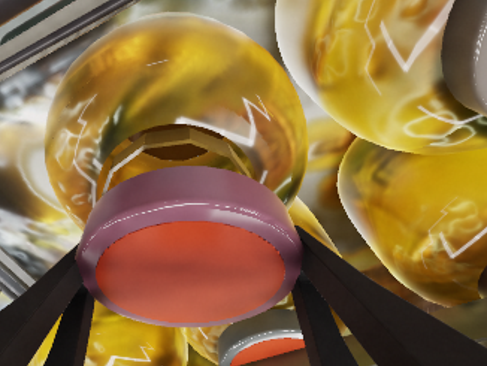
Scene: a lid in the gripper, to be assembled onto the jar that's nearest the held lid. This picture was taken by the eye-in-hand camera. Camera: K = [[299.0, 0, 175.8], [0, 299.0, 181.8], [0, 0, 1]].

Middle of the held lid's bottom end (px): [188, 244]
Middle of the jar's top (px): [178, 211]
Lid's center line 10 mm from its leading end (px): [189, 269]
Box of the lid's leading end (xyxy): [85, 165, 292, 294]
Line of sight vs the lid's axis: 53°
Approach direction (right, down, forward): [-0.01, -0.53, 0.85]
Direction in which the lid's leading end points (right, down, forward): [0.00, -0.66, 0.75]
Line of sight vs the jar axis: 37°
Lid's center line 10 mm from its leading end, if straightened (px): [189, 265]
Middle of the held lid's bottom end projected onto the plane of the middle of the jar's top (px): [186, 217]
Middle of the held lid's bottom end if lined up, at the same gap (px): [179, 238]
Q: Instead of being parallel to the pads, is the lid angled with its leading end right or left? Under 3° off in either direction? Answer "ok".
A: ok
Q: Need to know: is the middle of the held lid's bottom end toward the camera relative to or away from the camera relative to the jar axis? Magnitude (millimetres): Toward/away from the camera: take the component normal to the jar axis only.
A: 3 mm away
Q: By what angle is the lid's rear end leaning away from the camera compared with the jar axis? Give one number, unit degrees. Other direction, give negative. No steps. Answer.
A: 10
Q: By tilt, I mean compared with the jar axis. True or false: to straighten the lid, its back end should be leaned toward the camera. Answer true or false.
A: true
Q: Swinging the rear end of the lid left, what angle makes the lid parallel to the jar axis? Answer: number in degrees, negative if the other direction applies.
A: -1
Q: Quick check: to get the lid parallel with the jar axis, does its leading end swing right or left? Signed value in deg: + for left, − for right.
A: 1
